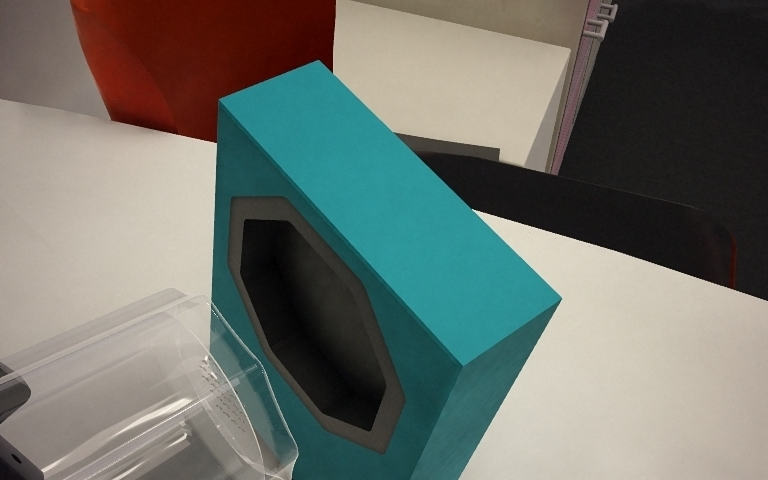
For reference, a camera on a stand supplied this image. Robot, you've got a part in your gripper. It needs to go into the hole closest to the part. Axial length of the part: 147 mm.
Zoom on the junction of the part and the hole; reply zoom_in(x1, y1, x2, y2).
zoom_in(0, 50, 430, 480)
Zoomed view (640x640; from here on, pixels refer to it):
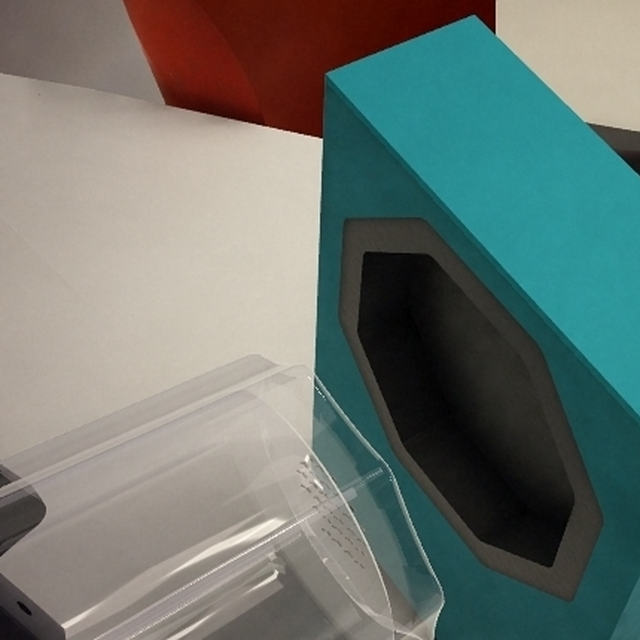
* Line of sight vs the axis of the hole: 66.9°
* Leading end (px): (344, 502)

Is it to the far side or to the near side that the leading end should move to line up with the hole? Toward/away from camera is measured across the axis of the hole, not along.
Near side

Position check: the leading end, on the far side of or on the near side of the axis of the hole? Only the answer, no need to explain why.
Far side
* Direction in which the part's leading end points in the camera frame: [0.76, -0.42, 0.50]
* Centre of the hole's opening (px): (456, 408)
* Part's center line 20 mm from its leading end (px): (255, 555)

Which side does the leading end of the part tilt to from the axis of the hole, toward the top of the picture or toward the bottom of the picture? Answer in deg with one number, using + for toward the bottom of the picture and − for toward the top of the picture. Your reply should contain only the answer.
-0.3
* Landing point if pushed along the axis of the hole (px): (459, 434)
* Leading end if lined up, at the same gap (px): (339, 476)

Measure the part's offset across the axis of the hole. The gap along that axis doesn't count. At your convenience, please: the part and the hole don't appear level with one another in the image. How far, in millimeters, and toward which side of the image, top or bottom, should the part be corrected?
Toward the top, 4.9 mm

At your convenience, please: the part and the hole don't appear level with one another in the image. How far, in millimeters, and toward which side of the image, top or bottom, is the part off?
Toward the bottom, 4.9 mm
